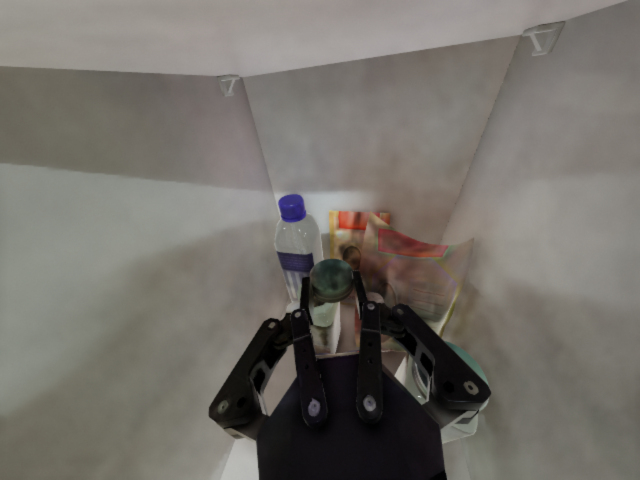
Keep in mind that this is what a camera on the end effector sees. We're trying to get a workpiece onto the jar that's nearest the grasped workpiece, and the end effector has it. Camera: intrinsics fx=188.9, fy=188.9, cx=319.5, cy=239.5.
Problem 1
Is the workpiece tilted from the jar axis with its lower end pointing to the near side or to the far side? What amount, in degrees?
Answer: Near side, 2 degrees
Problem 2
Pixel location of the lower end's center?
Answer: (331,284)
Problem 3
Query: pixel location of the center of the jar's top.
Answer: (314,291)
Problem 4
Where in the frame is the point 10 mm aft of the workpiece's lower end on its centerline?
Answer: (331,277)
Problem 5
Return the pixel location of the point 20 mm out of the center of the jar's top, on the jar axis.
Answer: (312,279)
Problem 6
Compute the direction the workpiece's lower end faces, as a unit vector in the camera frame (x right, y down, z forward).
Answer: [0.10, 0.79, 0.60]
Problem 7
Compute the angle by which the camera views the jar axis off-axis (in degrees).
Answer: 37 degrees
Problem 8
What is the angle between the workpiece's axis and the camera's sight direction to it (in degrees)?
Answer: 40 degrees
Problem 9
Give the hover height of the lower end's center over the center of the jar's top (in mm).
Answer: 10 mm
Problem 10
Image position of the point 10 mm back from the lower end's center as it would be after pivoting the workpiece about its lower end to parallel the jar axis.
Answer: (331,277)
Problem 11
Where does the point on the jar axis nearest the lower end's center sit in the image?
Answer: (313,286)
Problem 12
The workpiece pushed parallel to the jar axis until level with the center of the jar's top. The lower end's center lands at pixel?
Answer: (332,290)
